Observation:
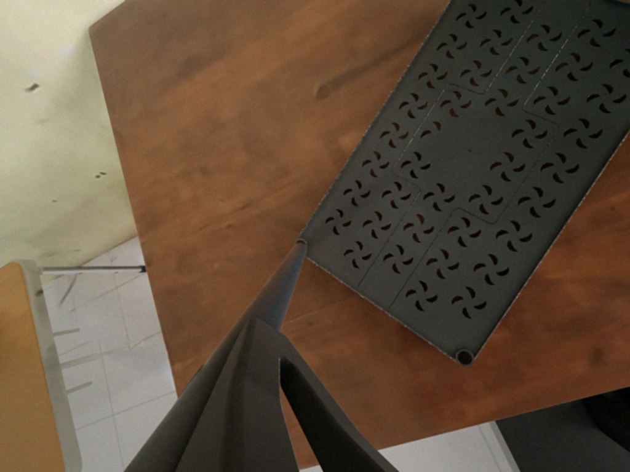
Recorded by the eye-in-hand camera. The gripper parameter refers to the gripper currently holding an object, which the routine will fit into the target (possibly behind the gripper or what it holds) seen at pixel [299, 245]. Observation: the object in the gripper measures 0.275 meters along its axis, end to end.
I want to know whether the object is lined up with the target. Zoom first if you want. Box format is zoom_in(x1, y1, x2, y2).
zoom_in(250, 200, 350, 300)
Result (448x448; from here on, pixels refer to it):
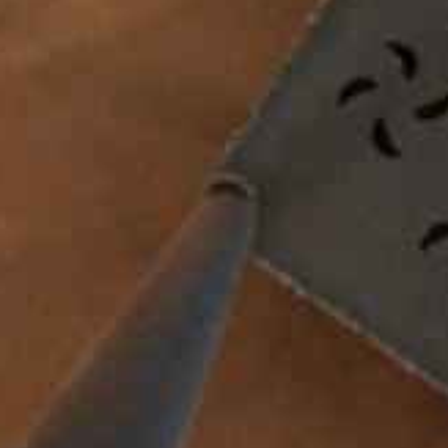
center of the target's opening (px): [224, 204]
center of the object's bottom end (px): [228, 216]
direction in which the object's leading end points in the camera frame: [0.02, -0.09, 1.00]
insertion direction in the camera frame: [0.25, 0.13, 0.96]
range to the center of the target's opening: 31.4 cm
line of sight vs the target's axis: 19°
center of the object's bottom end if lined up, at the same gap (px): [214, 201]
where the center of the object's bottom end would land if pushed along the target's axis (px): [237, 218]
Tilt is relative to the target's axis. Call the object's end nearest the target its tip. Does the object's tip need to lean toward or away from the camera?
It needs to lean toward the camera.
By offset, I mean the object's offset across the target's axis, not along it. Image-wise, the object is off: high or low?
Low
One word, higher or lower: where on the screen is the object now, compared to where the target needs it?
lower
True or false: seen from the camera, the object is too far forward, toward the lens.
True
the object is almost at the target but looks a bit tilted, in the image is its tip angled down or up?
its tip is angled up.
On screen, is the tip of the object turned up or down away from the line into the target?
up
